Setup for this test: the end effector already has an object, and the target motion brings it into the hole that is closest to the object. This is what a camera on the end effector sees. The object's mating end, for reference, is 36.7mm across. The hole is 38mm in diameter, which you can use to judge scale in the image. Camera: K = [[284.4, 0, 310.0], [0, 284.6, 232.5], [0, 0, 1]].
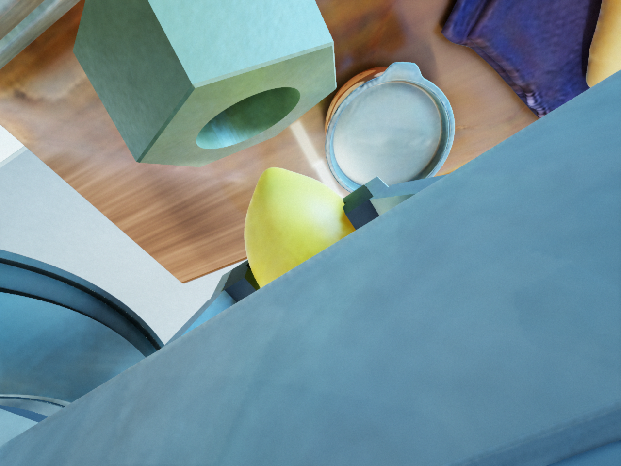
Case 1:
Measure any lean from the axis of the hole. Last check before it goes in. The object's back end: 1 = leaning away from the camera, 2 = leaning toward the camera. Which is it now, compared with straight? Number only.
2
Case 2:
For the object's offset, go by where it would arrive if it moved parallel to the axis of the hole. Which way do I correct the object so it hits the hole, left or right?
right
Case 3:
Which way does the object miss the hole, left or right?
left
